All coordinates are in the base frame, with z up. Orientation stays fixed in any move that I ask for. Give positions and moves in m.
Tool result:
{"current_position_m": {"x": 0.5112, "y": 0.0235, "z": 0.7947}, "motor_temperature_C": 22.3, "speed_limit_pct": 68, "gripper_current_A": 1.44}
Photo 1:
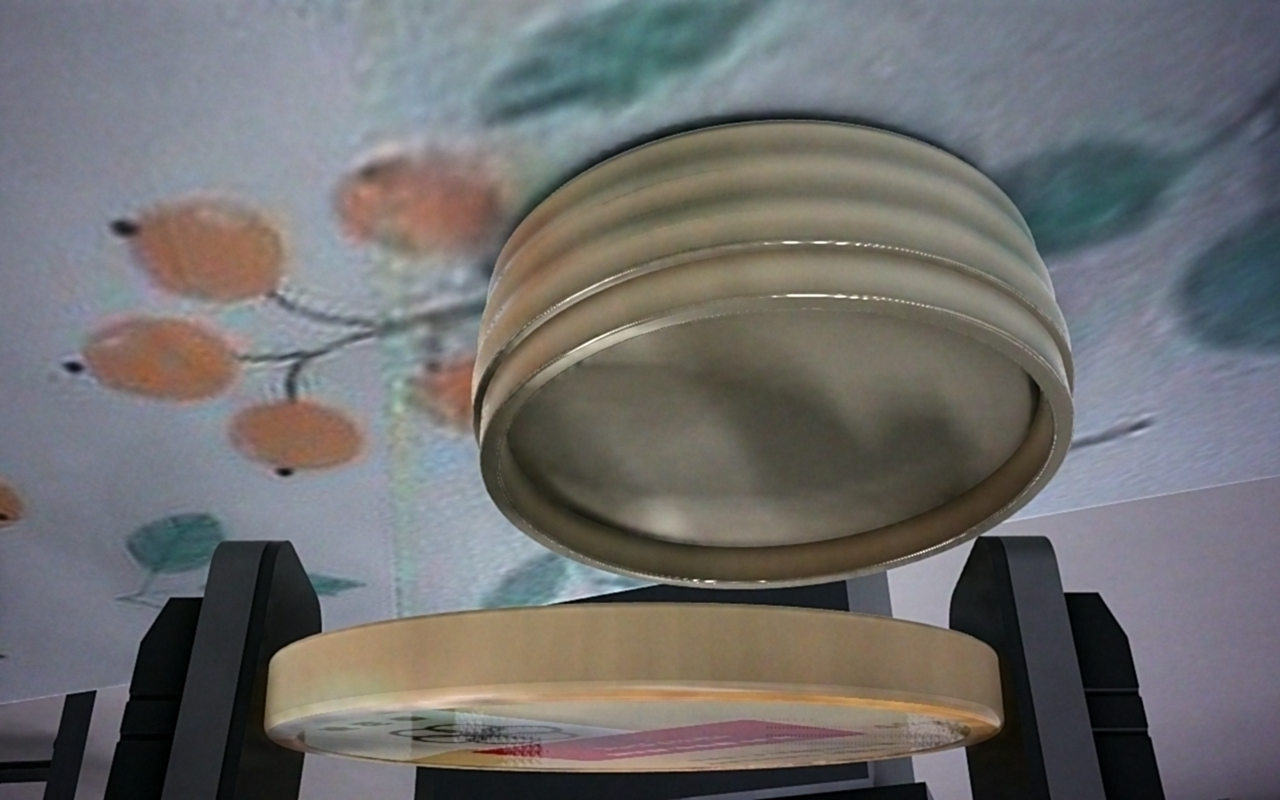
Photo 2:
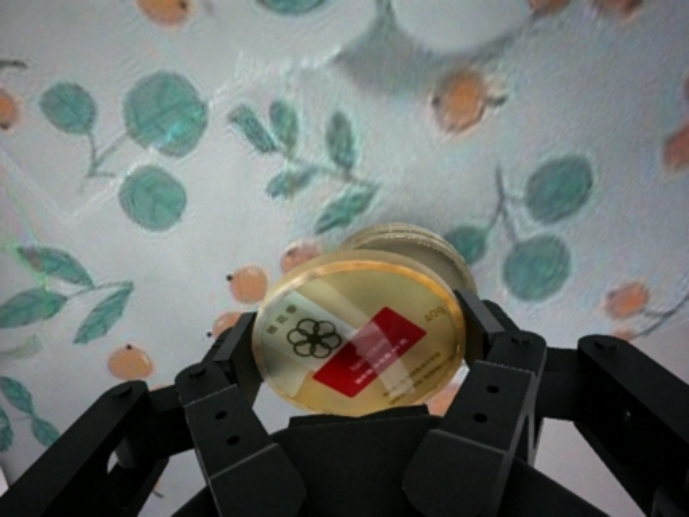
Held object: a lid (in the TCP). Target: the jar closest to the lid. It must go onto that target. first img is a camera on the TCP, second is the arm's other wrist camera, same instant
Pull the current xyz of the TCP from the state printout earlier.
{"x": 0.5112, "y": 0.0235, "z": 0.7947}

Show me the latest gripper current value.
1.44 A

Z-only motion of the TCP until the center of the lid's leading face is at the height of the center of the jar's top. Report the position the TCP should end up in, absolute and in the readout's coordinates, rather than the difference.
{"x": 0.5112, "y": 0.0235, "z": 0.7666}
